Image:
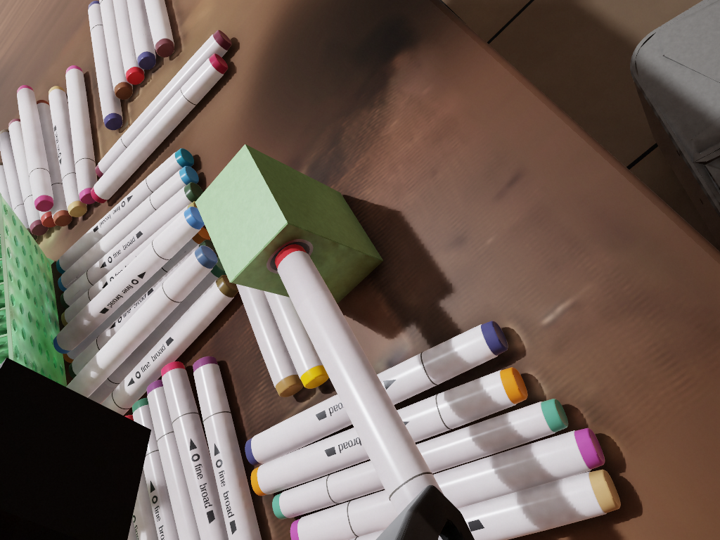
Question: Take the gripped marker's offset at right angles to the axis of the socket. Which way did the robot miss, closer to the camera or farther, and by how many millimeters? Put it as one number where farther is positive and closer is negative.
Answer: -4 mm
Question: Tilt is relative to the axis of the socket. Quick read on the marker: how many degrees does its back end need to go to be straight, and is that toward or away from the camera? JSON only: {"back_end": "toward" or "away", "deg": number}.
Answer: {"back_end": "away", "deg": 5}
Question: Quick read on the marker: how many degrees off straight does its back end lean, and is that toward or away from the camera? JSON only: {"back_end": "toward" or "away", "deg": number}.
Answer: {"back_end": "toward", "deg": 5}
